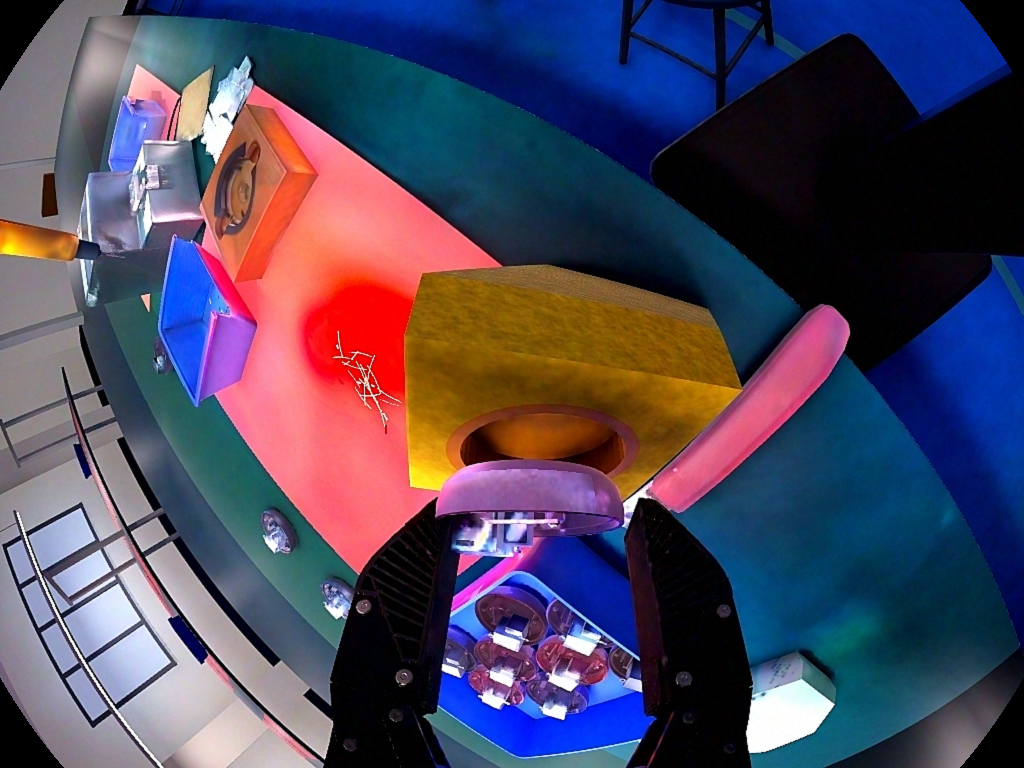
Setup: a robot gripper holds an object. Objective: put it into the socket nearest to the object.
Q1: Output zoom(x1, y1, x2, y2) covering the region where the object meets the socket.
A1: zoom(330, 350, 670, 690)
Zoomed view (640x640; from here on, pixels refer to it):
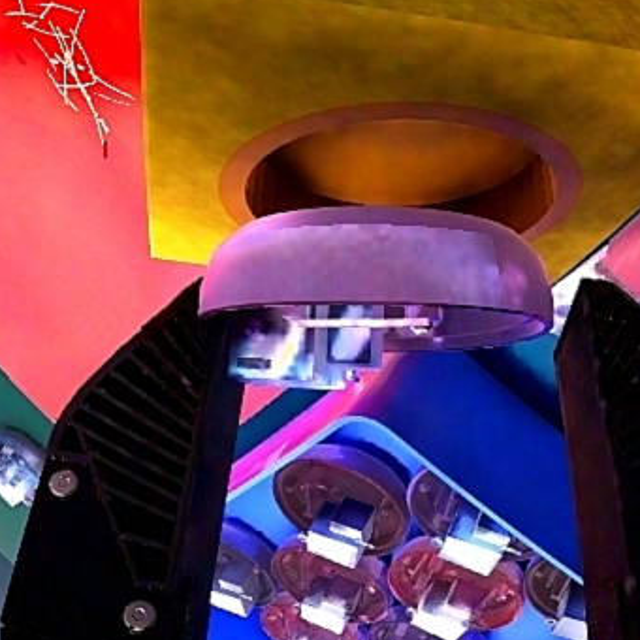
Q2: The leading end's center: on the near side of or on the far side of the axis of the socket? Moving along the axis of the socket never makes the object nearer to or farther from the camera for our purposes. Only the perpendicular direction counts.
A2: Near side
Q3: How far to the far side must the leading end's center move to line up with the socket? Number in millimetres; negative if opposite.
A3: +10.8
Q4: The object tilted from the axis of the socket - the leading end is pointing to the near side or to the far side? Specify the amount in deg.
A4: Near side, 9°
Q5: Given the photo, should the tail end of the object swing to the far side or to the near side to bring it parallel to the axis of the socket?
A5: Near side
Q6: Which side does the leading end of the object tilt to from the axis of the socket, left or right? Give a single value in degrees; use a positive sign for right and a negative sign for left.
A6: +1
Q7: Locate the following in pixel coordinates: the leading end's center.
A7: (377, 247)
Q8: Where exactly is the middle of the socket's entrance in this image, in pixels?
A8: (400, 203)
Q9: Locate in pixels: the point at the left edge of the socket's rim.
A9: (246, 203)
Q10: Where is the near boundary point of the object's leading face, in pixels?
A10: (374, 203)
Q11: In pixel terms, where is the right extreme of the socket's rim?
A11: (554, 200)
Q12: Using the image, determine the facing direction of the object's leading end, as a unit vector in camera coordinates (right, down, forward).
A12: [0.04, -0.88, 0.47]
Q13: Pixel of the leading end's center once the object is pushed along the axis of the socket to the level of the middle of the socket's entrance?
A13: (378, 179)
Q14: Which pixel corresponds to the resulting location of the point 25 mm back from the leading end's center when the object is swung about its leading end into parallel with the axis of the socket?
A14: (376, 377)
